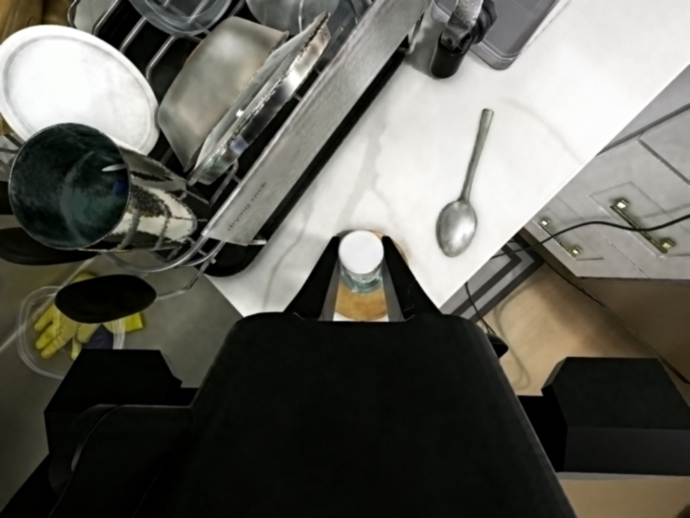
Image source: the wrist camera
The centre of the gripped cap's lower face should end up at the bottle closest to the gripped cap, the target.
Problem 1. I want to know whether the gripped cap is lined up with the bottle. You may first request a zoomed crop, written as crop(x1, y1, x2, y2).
crop(310, 200, 410, 300)
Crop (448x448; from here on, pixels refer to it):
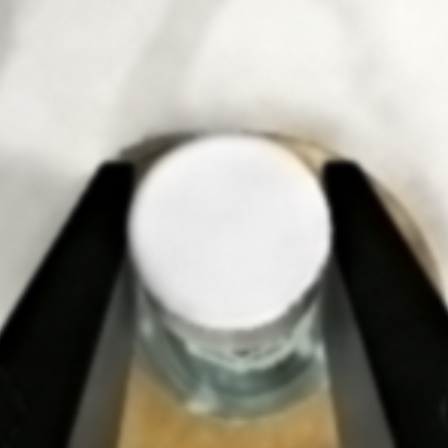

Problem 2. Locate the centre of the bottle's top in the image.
[239, 300]

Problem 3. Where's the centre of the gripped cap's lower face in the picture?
[230, 261]

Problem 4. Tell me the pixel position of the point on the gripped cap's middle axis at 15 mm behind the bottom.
[229, 239]

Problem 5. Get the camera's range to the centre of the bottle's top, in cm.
16.5 cm

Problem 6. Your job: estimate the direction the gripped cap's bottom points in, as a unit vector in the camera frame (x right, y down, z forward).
[0.07, 0.17, 0.98]

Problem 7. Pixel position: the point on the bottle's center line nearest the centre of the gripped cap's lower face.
[239, 300]

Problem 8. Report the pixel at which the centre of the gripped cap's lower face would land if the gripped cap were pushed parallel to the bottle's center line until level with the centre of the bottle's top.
[230, 262]

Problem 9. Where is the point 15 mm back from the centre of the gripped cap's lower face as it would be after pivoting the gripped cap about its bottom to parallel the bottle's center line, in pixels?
[228, 255]

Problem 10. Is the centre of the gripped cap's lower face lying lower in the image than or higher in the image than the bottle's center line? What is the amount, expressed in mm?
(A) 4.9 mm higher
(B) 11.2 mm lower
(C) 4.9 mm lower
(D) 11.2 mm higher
A

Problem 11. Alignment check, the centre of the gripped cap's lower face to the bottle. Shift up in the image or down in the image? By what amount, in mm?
Down, 4.9 mm

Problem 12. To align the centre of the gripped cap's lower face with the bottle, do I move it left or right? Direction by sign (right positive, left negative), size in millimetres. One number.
1.1

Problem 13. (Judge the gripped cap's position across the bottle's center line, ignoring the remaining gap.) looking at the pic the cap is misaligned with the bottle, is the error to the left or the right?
to the left

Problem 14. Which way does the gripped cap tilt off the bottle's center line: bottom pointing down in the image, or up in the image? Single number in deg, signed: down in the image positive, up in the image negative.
7

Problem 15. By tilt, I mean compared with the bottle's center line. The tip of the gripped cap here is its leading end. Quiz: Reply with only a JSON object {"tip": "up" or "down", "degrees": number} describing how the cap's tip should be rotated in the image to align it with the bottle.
{"tip": "up", "degrees": 7}
